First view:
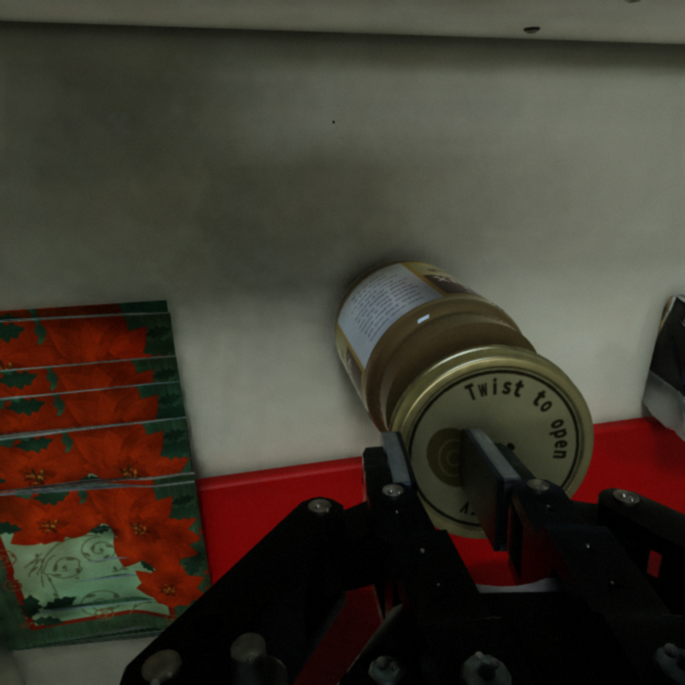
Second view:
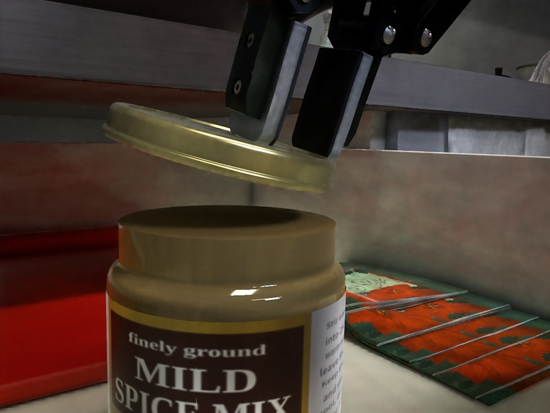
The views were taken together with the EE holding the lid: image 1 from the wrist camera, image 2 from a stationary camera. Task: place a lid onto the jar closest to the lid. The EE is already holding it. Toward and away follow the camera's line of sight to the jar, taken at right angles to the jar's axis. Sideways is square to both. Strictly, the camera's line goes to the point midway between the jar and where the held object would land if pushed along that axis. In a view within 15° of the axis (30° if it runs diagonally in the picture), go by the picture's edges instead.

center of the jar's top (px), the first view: [466, 400]
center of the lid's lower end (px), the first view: [486, 440]
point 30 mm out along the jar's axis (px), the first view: [506, 445]
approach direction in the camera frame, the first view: [-0.22, -0.40, 0.89]
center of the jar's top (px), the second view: [229, 218]
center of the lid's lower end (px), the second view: [220, 159]
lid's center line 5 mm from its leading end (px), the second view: [224, 144]
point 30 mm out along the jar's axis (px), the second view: [230, 121]
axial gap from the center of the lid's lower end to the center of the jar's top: 18.0 mm
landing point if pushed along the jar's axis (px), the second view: [219, 216]
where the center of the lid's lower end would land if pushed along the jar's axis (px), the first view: [464, 414]
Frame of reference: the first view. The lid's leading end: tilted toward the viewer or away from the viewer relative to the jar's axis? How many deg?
away, 14°
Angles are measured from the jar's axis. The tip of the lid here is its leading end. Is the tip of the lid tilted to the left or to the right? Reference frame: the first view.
The tip is tilted to the right.
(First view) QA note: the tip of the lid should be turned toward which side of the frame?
Left
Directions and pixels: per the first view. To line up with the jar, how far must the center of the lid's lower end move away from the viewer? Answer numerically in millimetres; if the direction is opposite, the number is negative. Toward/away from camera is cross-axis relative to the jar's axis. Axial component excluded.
-4.9
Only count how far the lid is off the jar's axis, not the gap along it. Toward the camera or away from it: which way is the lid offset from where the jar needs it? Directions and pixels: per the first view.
Away
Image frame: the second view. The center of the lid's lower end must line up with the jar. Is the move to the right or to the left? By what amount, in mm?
right, 3.0 mm
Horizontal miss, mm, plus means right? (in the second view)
-3.0 mm
